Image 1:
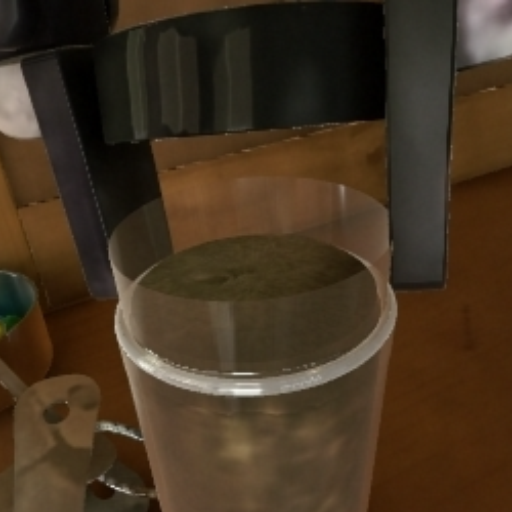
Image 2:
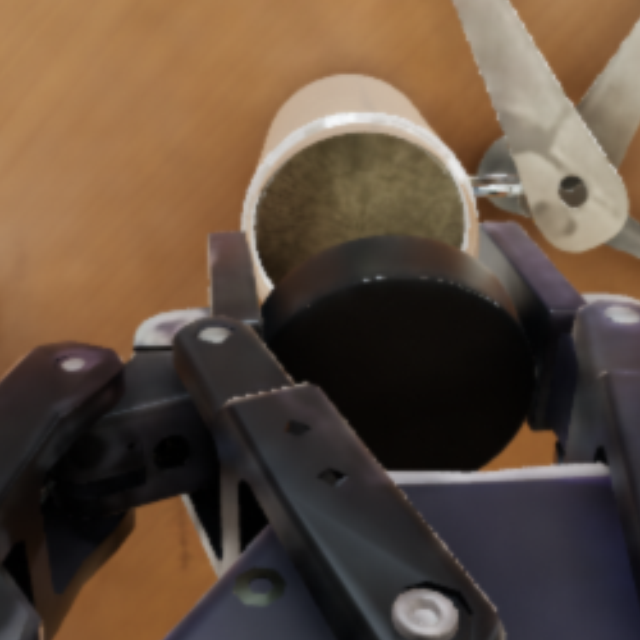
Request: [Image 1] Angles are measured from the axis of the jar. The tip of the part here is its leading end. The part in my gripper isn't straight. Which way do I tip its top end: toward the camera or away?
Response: Toward the camera.
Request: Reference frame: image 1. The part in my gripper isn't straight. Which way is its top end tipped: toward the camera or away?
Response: Away from the camera.
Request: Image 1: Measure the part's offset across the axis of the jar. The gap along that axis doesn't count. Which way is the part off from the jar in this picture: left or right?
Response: right
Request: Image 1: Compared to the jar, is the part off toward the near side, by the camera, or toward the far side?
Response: Toward the far side, 16 mm.
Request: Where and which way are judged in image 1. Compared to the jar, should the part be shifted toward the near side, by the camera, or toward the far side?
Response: Toward the near side, 16 mm.
